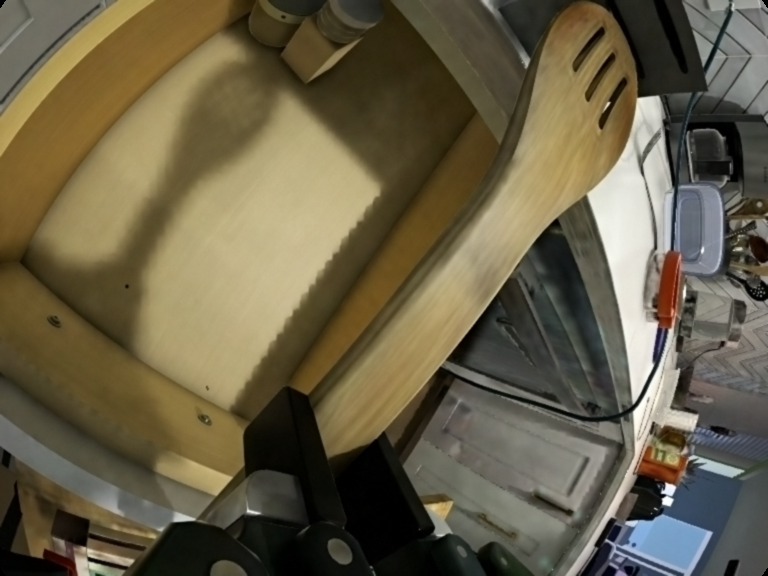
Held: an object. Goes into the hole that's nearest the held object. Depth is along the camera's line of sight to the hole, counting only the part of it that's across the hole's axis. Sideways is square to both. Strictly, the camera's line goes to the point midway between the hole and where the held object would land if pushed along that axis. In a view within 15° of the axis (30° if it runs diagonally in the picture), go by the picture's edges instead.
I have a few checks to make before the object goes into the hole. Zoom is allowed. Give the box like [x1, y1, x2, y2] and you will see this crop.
[348, 0, 768, 420]
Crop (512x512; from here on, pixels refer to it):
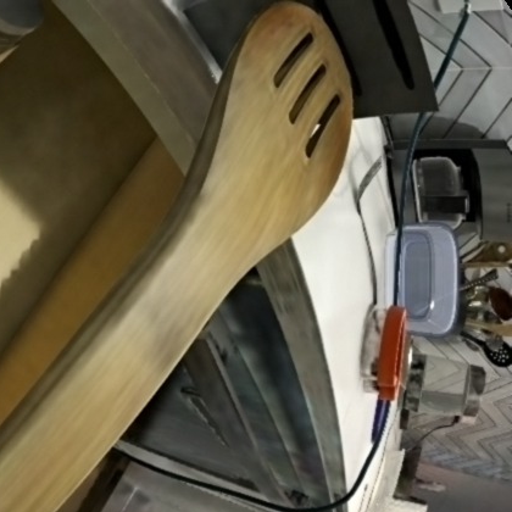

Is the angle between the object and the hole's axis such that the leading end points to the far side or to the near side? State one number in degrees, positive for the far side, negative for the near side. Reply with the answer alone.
-7

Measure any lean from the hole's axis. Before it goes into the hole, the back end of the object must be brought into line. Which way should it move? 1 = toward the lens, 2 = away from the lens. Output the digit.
1

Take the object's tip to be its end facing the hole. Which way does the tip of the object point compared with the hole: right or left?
Right

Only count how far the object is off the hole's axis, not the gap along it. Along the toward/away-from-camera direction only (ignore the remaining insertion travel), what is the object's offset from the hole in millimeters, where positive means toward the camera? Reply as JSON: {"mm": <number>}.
{"mm": -1.4}

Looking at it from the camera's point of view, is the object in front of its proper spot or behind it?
behind
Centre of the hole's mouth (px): (336, 43)
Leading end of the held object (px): (337, 48)
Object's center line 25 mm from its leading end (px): (321, 74)
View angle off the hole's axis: 18 degrees
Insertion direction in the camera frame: [0.53, -0.81, 0.24]
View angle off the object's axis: 28 degrees
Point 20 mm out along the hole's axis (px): (335, 60)
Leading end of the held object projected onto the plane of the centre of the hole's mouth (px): (337, 47)
